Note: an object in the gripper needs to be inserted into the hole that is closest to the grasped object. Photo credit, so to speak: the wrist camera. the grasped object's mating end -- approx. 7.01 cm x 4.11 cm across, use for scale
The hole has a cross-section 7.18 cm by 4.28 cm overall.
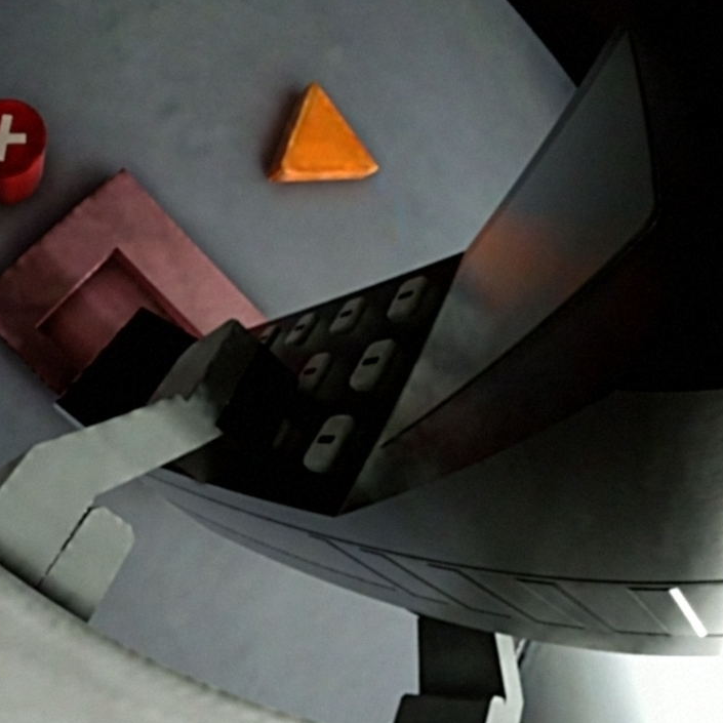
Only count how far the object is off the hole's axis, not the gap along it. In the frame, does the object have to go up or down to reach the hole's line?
It has to go up in the frame.

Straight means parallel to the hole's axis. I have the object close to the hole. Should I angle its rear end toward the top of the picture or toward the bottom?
Bottom

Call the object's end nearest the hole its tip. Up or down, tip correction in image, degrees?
Up 5°

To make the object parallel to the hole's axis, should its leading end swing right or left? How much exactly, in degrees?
3° right

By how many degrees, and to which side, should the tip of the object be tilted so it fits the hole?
3° to the right

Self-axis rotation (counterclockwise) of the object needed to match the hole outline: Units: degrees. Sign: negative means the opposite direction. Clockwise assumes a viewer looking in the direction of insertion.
-1

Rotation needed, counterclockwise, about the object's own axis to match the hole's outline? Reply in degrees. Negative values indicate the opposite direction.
-1

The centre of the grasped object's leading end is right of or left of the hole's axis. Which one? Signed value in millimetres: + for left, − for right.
-5.7

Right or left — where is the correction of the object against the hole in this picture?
Left
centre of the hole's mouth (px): (146,356)
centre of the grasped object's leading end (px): (167,428)
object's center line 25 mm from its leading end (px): (193,430)
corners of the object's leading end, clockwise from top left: (130,317), (269,442), (209,530), (52,405)
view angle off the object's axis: 18°

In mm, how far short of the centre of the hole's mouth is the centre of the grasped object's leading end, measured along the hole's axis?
Hard to tell when looking along the axis: roughly 0 to 16 mm. A side view would settle it.
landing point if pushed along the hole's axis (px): (160,425)
